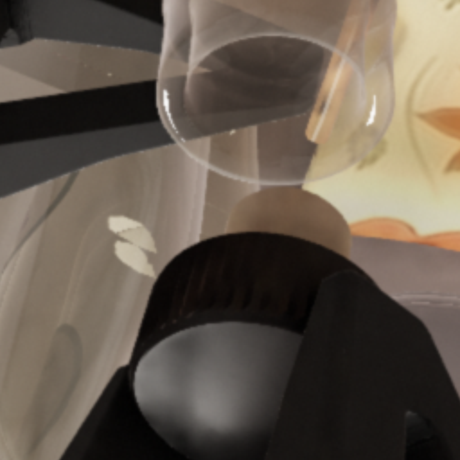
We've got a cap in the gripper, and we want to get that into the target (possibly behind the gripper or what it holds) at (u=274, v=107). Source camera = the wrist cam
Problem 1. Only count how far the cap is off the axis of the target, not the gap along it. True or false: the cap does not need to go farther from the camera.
True
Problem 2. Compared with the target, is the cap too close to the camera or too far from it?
Too far
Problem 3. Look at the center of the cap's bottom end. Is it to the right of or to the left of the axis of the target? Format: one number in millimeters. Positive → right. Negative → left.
2.5
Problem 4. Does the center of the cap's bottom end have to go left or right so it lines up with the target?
left
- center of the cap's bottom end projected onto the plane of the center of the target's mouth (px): (292, 153)
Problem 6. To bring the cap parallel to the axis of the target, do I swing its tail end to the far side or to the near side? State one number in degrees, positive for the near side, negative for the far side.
-6
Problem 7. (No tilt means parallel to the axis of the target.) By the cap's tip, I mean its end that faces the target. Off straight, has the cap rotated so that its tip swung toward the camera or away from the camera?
Away from the camera
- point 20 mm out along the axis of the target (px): (268, 228)
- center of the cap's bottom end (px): (289, 229)
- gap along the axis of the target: 13.1 mm
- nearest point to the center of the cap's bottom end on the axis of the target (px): (270, 183)
